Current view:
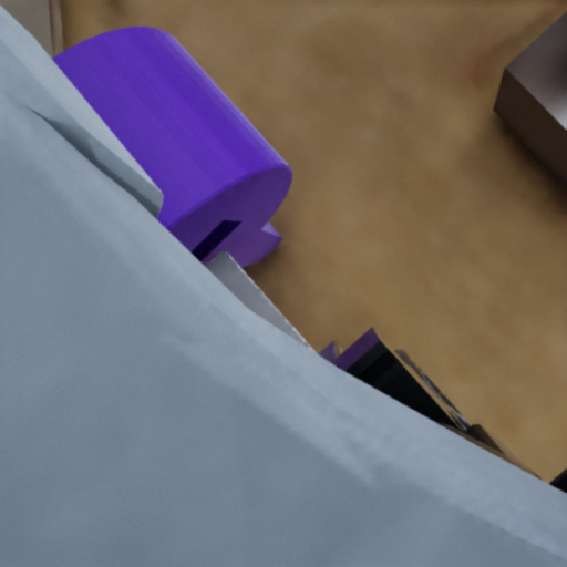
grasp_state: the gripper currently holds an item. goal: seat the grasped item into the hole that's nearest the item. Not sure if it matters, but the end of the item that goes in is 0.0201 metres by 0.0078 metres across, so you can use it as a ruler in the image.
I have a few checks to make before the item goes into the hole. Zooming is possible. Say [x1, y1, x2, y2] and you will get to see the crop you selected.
[100, 150, 290, 340]
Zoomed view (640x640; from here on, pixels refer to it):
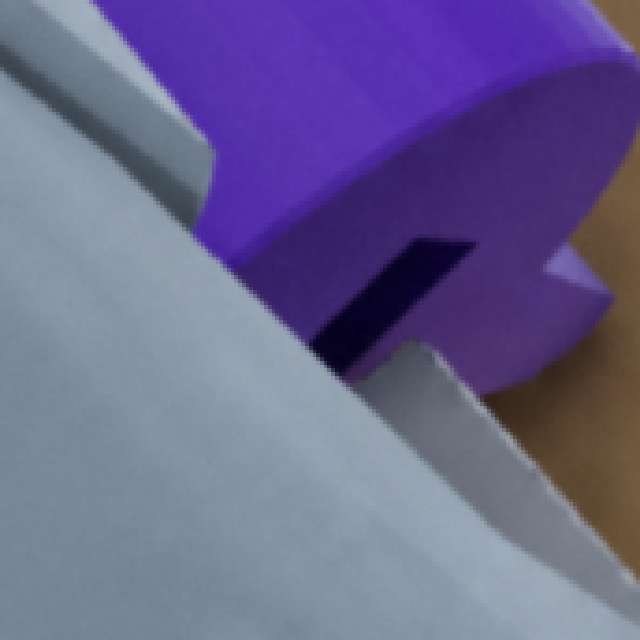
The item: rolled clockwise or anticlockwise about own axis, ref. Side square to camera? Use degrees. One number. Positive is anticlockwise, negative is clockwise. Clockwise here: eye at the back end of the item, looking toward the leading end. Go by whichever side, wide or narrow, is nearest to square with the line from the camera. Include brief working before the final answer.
Across its leading end, its midline runs from (208, 526) to (420, 337)
Square to the camera, that would run from (203, 524) to (423, 341)
So it's rolled about 7° anticlockwise
So: 7
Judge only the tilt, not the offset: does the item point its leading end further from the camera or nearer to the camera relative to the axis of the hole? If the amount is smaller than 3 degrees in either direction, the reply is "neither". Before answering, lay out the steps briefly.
If it were straight, the item would be seen about 78° from end-on
It's seen about 74° from end-on
Its back end leans 78 - 74 = 4° nearer to the camera, so its leading end points further from the camera
So: Further
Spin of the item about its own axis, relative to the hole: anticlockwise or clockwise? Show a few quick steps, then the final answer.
Across its leading end, its midline runs from (208, 526) to (420, 337)
Matched to the hole, that would run from (221, 526) to (410, 334)
So it's rolled about 13° clockwise
So: Clockwise
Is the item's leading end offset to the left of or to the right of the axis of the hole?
Left
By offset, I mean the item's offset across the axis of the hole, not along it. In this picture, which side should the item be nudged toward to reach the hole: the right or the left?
It should be nudged toward the right.
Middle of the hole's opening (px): (321, 364)
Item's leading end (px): (314, 432)
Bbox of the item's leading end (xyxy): [190, 327, 432, 531]
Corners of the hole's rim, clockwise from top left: (156, 491), (415, 237), (479, 242), (238, 476)
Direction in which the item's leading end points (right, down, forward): [-0.65, -0.74, 0.18]
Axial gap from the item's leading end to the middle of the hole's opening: 2.8 mm
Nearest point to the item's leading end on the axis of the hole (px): (346, 394)
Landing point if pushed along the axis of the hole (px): (289, 402)
